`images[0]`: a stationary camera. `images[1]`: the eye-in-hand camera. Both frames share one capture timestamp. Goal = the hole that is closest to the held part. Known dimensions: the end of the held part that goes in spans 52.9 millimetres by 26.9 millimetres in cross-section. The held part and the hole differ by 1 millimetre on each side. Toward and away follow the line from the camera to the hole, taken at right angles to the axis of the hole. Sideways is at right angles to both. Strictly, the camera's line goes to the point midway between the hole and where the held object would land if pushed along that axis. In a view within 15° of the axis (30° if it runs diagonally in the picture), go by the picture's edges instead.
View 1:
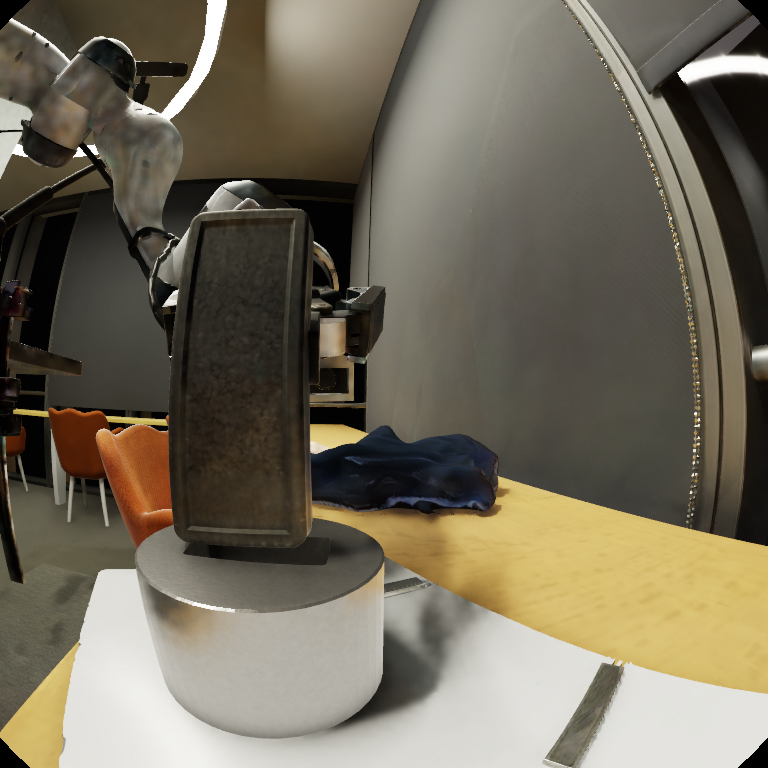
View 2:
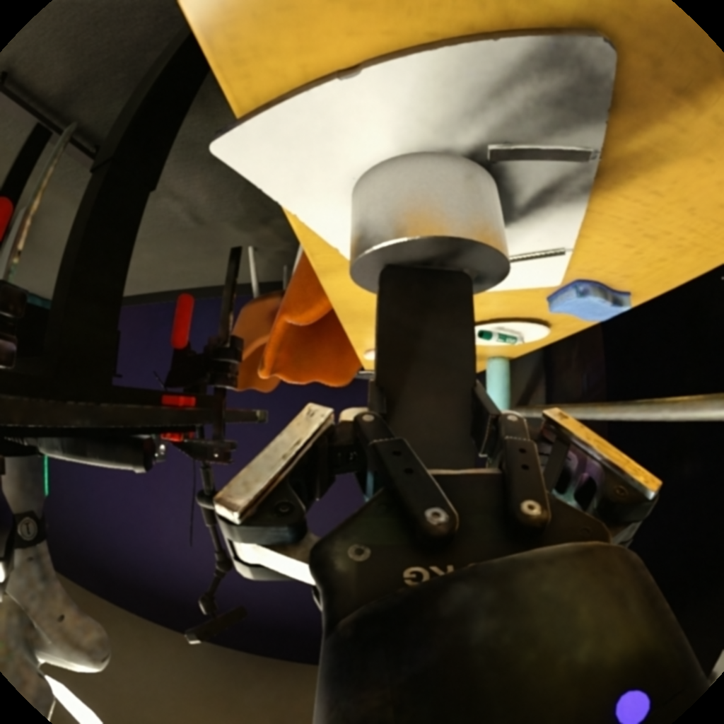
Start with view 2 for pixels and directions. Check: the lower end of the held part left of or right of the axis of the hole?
left
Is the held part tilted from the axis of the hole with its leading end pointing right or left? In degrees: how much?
right, 1°
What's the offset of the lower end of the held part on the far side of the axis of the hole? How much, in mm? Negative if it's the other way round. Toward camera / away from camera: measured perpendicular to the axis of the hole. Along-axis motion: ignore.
-4.1
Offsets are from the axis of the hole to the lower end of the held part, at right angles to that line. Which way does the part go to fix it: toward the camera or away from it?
Away from the camera, 4.1 mm.
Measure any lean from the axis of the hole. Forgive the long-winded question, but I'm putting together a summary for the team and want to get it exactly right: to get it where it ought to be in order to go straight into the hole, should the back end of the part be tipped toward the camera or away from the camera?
Away
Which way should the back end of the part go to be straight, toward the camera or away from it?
Away from the camera, by 2°.
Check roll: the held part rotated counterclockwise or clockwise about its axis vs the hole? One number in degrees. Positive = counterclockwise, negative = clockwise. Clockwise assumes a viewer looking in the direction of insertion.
1
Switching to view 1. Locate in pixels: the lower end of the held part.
(246, 538)
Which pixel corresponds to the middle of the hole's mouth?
(258, 547)
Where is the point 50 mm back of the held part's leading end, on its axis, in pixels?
(241, 410)
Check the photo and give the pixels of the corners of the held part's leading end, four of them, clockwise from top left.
(179, 545), (202, 526), (307, 530), (303, 551)
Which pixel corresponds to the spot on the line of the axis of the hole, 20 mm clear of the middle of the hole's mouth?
(256, 497)
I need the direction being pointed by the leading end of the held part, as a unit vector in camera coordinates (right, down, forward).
[0.02, 0.99, -0.11]
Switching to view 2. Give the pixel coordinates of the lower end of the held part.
(422, 277)
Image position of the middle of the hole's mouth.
(430, 276)
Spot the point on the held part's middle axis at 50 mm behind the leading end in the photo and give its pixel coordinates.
(423, 362)
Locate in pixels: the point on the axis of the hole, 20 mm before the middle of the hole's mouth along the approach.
(431, 308)
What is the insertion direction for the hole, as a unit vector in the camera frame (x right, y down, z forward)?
[0.01, -0.99, 0.14]
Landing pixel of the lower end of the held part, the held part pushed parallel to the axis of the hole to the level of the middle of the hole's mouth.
(422, 273)
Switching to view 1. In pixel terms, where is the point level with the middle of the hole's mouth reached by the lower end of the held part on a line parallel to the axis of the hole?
(246, 543)
